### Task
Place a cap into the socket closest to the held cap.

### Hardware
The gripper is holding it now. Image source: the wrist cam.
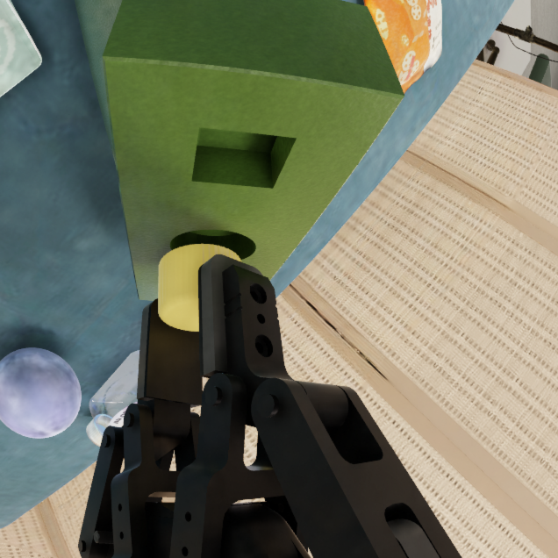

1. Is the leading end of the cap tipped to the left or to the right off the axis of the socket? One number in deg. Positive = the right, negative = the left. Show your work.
Leading end at (200, 266)
10 mm back along its center line: (201, 291)
If it were straight, that would be at (199, 293)
The difference has a component of 2.1 px to the right
At about 2.87 px/mm, that's 2.1 / 2.87 = 0.7 mm
Its tail end leans asin(0.7 / 10) = 4° that way, so its leading end points to the left
=> -4

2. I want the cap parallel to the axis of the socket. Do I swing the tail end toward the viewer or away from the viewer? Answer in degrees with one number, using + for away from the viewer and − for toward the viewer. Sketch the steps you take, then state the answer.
If it were straight, the cap would be seen about 70° from end-on
It's seen about 58° from end-on
Its tail end leans 70 - 58 = 12° toward the viewer, so its leading end points away from the viewer
=> 12
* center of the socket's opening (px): (212, 248)
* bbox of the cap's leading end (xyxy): [158, 242, 241, 286]
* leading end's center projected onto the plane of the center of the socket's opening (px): (201, 250)
